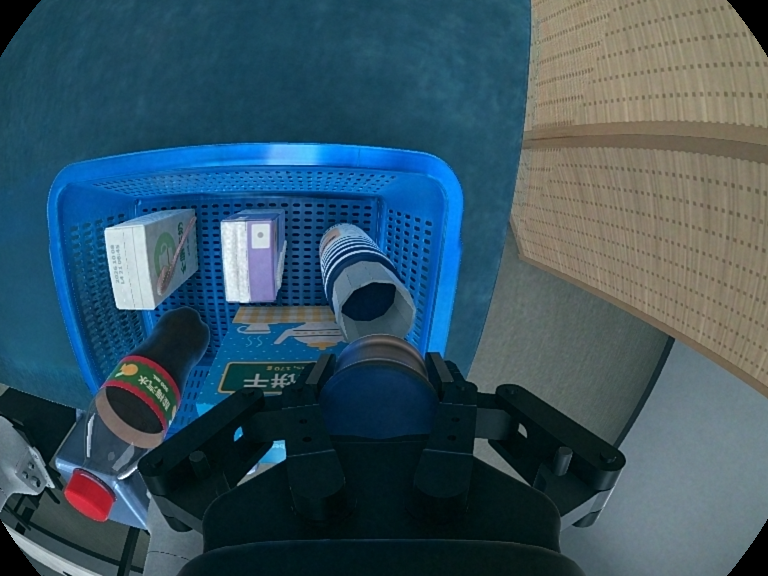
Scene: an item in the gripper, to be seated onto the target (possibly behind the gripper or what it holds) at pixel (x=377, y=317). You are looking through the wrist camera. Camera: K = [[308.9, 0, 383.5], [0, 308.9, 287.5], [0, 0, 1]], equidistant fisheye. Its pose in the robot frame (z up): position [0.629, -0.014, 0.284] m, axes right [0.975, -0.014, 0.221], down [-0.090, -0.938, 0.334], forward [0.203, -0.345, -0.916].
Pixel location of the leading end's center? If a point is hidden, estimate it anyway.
(380, 377)
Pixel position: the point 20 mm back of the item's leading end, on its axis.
(379, 398)
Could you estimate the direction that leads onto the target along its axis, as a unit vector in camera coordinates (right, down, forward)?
[-0.22, -0.33, 0.92]
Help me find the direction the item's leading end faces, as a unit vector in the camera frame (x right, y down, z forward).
[0.02, -0.18, 0.98]
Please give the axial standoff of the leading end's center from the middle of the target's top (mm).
15 mm
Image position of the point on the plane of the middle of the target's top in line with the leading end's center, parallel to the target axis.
(375, 362)
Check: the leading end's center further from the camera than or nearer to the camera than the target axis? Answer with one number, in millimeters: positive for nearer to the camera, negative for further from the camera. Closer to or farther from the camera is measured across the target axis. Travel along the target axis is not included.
-25
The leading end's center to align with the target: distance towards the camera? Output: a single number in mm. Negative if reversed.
+25
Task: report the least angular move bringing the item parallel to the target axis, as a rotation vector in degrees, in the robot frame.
[10, 14, 0]
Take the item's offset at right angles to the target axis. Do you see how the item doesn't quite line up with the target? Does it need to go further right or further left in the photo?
It needs to go further right.
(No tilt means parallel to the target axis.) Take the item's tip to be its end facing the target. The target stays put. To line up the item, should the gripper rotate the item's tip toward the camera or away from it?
Rotate the tip 14° toward the camera.
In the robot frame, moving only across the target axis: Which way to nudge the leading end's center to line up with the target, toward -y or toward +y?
+y
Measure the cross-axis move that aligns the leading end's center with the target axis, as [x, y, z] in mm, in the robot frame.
[1.9, 26.7, 0.0]
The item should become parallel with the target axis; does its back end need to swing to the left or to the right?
right
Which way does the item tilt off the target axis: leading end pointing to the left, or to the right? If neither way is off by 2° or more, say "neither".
right
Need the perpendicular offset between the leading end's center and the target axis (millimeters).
27 mm
